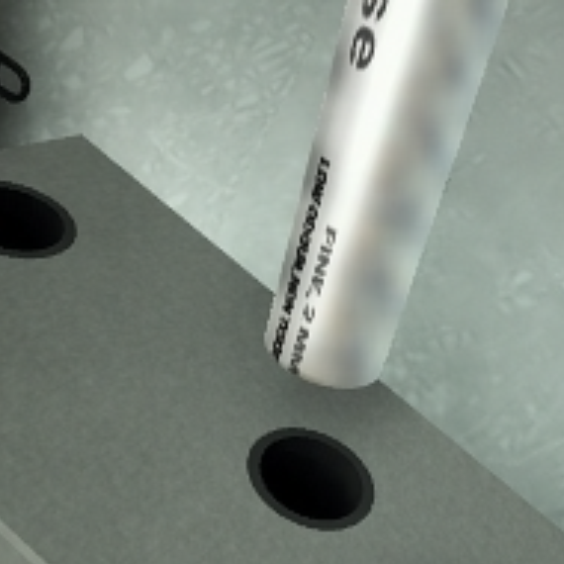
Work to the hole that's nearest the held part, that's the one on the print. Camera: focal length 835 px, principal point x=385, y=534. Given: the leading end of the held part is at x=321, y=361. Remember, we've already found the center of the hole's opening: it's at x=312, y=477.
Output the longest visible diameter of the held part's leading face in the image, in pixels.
121 px

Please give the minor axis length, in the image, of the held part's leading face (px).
52 px

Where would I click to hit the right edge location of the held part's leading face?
x=378, y=381

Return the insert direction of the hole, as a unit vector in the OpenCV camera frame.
[-0.38, 0.59, 0.71]

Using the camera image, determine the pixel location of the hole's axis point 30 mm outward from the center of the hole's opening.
x=441, y=216

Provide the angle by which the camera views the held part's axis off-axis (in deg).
65°

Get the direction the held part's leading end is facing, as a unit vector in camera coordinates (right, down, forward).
[-0.30, 0.76, 0.57]

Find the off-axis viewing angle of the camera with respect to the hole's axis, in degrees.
46°

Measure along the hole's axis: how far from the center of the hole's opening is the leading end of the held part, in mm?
15 mm

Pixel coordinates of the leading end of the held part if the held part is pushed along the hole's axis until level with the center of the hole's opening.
x=272, y=474

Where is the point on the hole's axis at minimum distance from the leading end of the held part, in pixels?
x=366, y=367

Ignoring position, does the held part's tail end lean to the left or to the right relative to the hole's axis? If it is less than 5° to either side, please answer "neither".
left

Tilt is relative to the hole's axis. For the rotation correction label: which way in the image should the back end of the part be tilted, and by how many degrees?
Right, 7°

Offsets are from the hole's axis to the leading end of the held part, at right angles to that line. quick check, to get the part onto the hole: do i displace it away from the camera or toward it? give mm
away from the camera, 2 mm

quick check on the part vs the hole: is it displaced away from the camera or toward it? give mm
toward the camera, 2 mm

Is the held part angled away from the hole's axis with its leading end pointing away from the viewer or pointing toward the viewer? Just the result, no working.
toward

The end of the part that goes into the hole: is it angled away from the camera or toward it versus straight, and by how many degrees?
Toward the camera, 11°
